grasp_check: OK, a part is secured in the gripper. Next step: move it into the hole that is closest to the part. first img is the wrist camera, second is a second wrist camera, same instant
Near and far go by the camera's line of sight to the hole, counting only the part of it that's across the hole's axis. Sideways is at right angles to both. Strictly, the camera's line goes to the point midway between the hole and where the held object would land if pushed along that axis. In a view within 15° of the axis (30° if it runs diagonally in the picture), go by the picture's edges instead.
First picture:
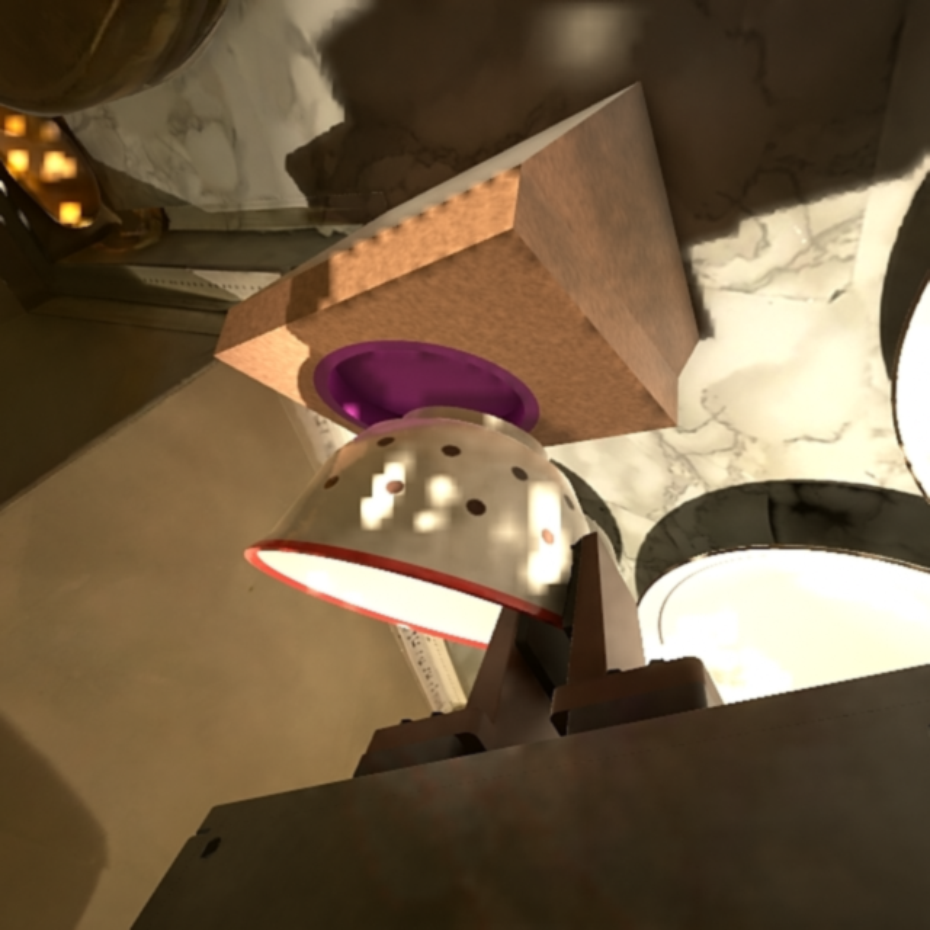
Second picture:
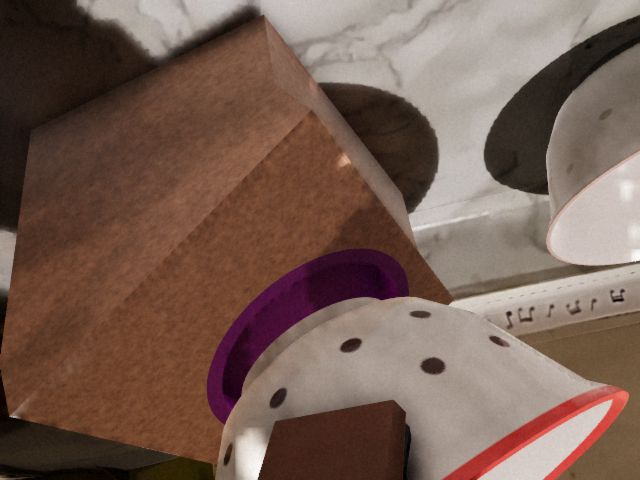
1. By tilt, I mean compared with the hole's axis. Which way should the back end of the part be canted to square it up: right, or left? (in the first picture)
It should be canted right.
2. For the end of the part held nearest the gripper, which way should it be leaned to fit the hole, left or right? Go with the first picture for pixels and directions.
right
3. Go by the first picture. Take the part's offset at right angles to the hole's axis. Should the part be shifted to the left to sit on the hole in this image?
Yes
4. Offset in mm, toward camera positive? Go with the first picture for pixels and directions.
14.1 mm
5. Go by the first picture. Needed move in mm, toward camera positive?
-14.1 mm
